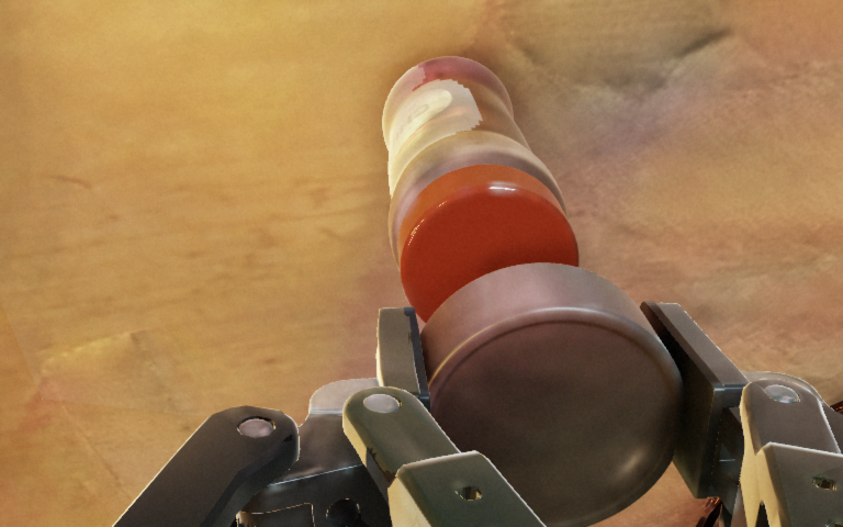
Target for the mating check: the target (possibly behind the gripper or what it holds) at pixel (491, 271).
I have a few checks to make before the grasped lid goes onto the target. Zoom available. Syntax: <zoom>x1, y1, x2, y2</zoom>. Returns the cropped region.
<zoom>250, 90, 670, 510</zoom>
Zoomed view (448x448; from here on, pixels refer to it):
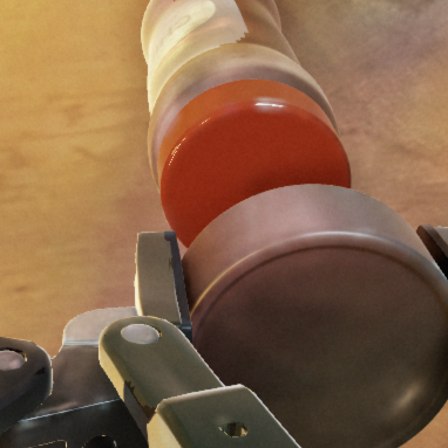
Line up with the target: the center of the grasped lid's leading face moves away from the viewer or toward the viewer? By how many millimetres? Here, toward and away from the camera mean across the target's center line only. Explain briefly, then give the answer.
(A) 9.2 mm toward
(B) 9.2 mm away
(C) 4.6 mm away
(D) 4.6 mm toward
Leading end at x=300, y=302, target at x=257, y=193
Gap along the axis ≈ 27.8 mm
Pushed straight on, it lands at x=277, y=225
Its miss has a component of 36.6 px away from the viewer
Scale that way ≈ 4.0 px/mm
Offset = 36.6 / 4.0 = 9.2 mm
So: A
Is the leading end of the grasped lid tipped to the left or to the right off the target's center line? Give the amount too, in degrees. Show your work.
Leading end at x=300, y=302
10 mm back along its center line: x=311, y=333
If it were straight, that would be at x=310, y=336
The difference has a component of 1.6 px to the right
At about 5.68 px/mm, that's 1.6 / 5.68 = 0.3 mm
Its tail end leans asin(0.3 / 10) = 2° that way, so its leading end points to the left
So: left, 2 degrees
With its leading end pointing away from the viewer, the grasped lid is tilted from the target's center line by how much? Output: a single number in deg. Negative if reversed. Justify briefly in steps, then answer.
Leading end at x=300, y=302
10 mm back along its center line: x=311, y=333
If it were straight, that would be at x=310, y=336
The difference has a component of 2.9 px toward the viewer
At about 4.39 px/mm, that's 2.9 / 4.39 = 0.7 mm
Its tail end leans asin(0.7 / 10) = 4° that way, so its leading end points away from the viewer
So: 4
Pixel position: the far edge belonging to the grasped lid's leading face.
x=330, y=404
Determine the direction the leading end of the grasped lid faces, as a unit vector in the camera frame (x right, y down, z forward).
[-0.07, -0.42, 0.91]
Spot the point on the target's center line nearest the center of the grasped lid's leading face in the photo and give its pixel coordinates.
x=278, y=267
